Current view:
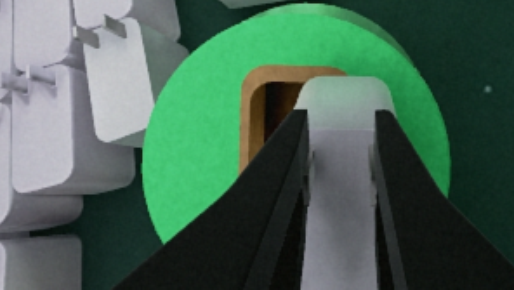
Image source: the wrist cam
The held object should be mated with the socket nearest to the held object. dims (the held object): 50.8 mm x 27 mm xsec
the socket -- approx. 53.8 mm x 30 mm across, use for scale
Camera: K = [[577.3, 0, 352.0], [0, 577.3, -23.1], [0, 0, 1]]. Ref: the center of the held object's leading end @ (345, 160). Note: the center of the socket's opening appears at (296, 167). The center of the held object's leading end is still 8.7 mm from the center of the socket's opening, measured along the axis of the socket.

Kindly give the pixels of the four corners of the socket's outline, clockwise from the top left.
(250, 80), (346, 83), (341, 254), (245, 251)
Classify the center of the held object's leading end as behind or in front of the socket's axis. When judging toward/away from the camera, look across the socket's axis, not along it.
In front
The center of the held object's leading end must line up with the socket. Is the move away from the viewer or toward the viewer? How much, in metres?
Away, 0.0077 m
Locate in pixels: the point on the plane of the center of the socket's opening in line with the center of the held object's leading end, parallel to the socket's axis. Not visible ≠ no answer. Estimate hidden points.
(345, 151)
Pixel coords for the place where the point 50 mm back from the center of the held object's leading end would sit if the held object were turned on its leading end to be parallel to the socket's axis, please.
(342, 239)
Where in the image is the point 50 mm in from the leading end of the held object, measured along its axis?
(341, 245)
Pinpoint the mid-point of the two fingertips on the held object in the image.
(341, 133)
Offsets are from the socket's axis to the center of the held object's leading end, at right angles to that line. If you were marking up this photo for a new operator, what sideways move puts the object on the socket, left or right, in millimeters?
Left, 14.4 mm
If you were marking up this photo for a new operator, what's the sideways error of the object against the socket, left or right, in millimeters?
Right, 14.4 mm
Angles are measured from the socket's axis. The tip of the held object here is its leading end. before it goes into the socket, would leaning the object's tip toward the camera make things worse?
yes
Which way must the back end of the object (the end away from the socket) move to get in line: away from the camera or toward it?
Toward it
